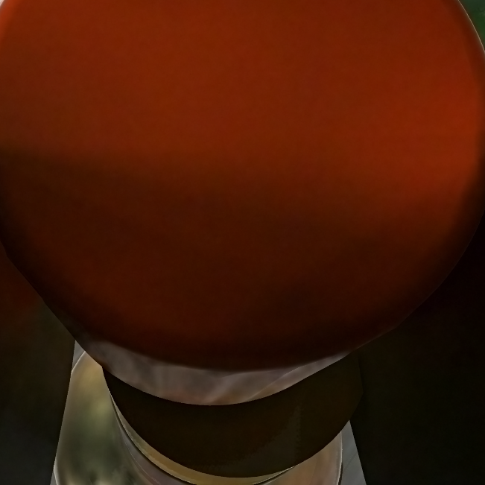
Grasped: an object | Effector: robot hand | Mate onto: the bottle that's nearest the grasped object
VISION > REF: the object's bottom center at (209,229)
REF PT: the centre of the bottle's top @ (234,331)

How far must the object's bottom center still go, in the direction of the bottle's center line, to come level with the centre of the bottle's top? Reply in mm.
Unclear from nearly end-on: probably 0 to 9 mm. A side view would help.
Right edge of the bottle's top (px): (371,362)
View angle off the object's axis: 16°
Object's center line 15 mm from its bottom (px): (224,148)

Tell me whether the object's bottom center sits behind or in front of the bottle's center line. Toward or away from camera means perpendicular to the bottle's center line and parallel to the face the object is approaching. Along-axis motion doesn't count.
Behind
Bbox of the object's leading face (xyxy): [40, 78, 376, 405]
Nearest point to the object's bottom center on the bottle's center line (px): (241,308)
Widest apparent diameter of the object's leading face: 337 px
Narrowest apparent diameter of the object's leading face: 325 px
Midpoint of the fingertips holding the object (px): (189,206)

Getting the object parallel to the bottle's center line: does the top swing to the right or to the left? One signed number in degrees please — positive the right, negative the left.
-1
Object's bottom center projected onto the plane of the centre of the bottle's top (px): (205,259)

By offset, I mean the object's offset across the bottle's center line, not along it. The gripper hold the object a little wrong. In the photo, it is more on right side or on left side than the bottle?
Left side

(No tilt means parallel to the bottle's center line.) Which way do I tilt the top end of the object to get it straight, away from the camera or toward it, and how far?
Away from the camera, 5 degrees
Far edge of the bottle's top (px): (258,207)
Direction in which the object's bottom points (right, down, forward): [0.00, 0.33, 0.94]
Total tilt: 5°
